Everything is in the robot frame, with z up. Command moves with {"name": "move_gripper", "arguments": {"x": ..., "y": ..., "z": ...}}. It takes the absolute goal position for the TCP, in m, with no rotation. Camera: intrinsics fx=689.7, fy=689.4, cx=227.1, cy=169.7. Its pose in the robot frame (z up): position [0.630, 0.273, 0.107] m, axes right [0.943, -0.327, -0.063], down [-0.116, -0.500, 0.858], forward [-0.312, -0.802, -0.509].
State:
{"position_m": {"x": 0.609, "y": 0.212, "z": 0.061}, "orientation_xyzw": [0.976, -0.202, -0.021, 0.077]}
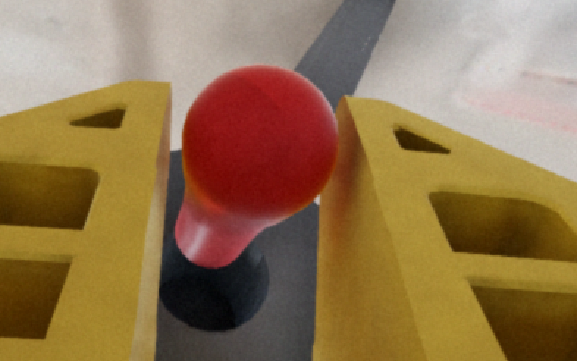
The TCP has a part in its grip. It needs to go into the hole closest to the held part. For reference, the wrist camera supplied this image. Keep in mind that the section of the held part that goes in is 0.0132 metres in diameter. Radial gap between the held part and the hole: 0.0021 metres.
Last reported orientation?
[0.976, -0.202, -0.021, 0.077]
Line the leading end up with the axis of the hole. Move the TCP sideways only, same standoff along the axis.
{"name": "move_gripper", "arguments": {"x": 0.610, "y": 0.211, "z": 0.065}}
